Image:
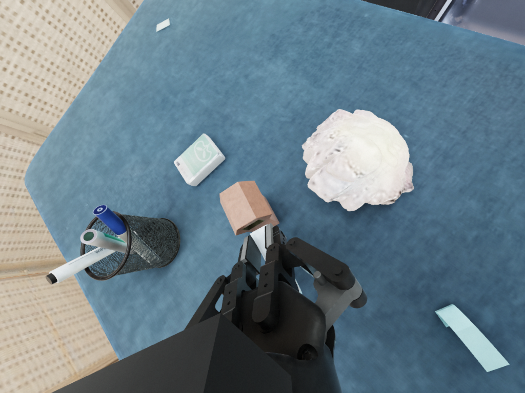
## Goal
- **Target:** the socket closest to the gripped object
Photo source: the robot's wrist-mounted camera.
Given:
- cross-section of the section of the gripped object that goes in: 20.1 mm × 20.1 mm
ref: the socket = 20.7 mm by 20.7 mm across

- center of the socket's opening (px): (253, 225)
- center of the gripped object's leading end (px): (259, 228)
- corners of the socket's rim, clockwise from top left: (242, 229), (258, 219), (264, 220), (249, 229)
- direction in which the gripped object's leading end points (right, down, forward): [-0.44, -0.85, 0.29]
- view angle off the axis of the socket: 78°
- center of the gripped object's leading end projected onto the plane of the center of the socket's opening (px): (256, 223)

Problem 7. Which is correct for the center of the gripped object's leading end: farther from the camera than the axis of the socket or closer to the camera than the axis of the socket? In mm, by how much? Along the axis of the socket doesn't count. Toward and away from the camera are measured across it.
Can't tell exactly from this view: somewhere between 17.0 mm closer and 6.0 mm farther. A closer look or another angle would help.
